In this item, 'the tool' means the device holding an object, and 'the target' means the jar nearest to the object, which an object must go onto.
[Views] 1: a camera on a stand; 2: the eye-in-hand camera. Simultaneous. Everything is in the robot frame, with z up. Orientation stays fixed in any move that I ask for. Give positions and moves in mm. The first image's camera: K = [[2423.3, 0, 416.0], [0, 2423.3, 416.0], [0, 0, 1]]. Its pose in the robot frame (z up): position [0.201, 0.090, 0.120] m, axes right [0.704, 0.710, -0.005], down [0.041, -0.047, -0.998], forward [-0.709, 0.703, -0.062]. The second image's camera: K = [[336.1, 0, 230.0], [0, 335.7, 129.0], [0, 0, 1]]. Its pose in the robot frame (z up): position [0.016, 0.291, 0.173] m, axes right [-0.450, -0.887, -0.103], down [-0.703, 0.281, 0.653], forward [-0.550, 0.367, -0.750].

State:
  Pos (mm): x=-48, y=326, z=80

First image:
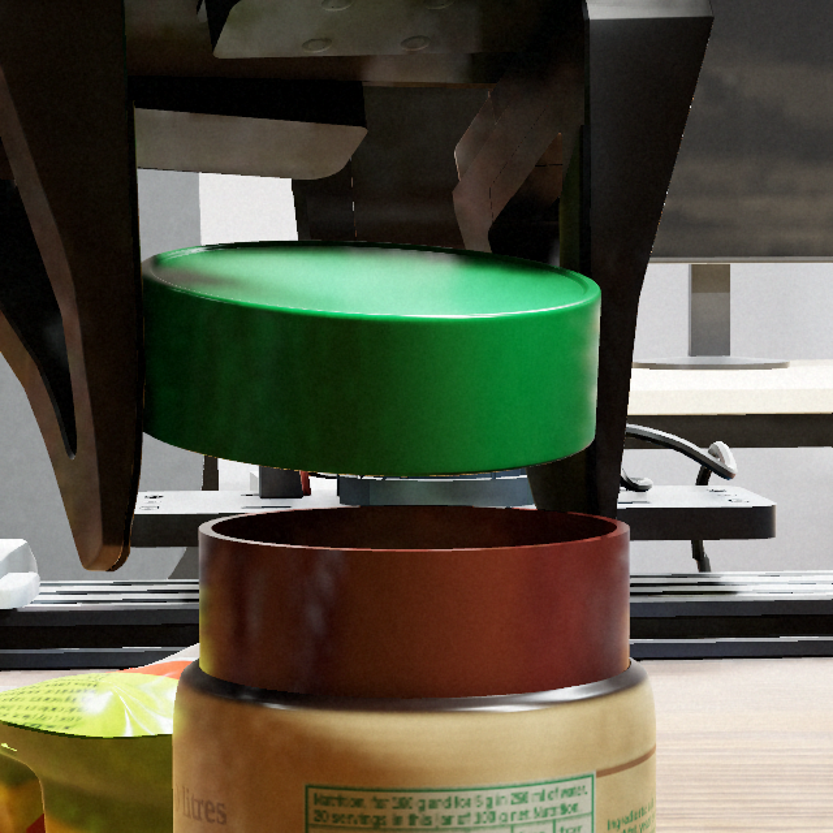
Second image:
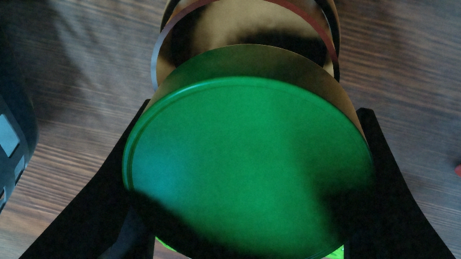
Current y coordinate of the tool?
326

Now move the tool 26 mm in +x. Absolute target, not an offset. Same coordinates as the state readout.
x=-22, y=326, z=80
